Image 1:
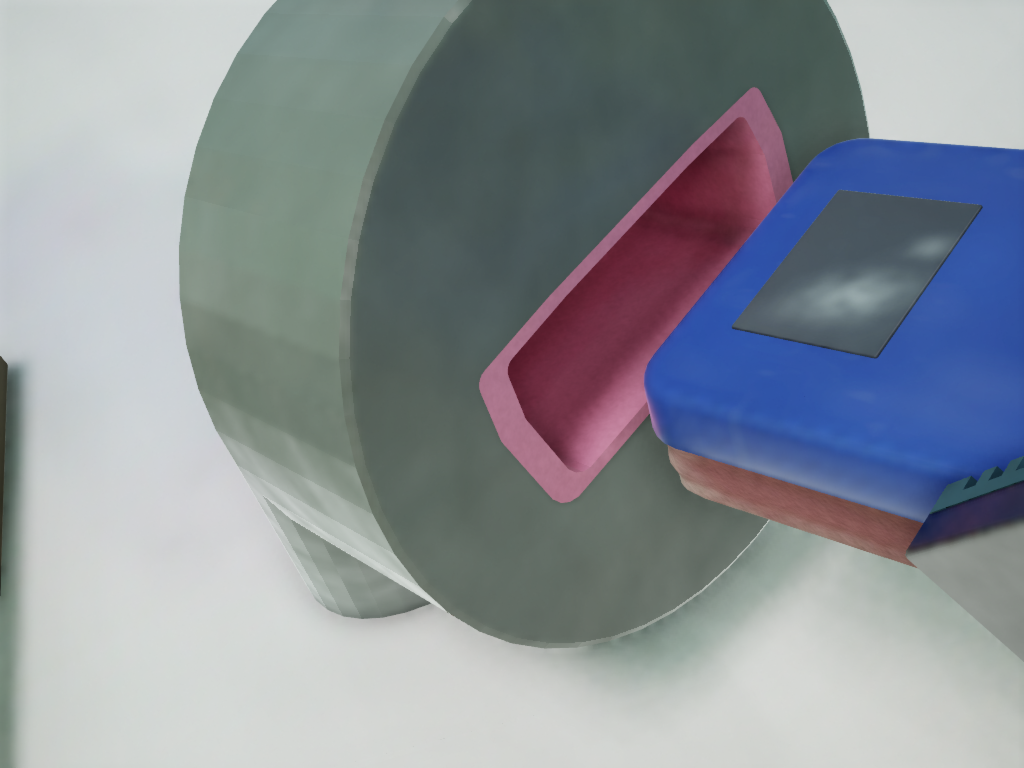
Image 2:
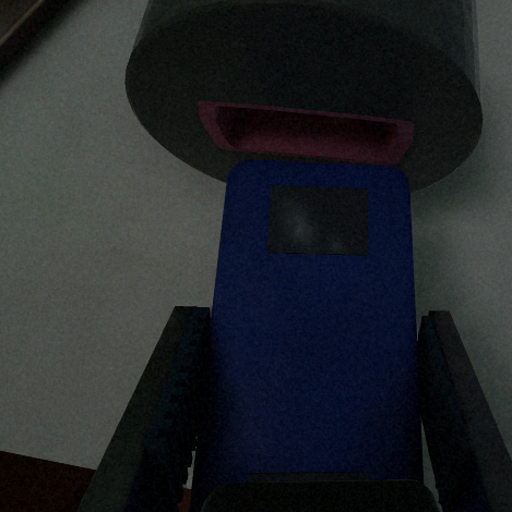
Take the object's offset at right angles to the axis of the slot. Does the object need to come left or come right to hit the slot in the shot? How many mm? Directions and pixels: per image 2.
Left, 5 mm
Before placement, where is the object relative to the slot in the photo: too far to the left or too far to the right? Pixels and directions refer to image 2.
It's too far to the right.
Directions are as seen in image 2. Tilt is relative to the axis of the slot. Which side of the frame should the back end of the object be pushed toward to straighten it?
Left
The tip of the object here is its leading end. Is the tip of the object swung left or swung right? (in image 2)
It's swung left.
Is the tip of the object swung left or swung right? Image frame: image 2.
It's swung left.
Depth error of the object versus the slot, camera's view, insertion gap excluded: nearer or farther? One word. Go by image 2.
farther
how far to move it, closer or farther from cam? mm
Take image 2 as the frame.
closer, 5 mm
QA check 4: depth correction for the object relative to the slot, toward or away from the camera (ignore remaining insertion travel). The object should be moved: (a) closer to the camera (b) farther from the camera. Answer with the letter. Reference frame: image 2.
a
